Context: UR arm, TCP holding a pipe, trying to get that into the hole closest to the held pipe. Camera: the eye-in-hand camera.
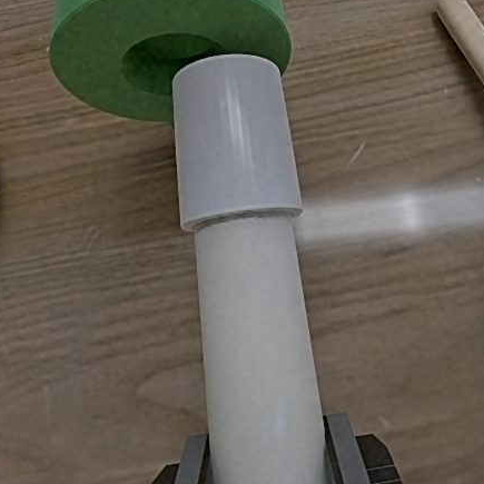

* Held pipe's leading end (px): [226, 79]
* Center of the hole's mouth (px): [177, 67]
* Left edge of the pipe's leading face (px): [172, 84]
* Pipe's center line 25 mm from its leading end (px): [235, 156]
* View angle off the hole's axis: 55°
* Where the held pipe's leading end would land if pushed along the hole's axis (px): [224, 62]
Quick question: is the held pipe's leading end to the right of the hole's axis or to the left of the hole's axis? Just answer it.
Right
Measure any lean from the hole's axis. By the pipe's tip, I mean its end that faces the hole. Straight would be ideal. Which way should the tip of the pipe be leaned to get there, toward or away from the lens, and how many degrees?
Away from the lens, 7°
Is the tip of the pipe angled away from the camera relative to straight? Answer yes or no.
no
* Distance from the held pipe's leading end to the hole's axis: 15 mm
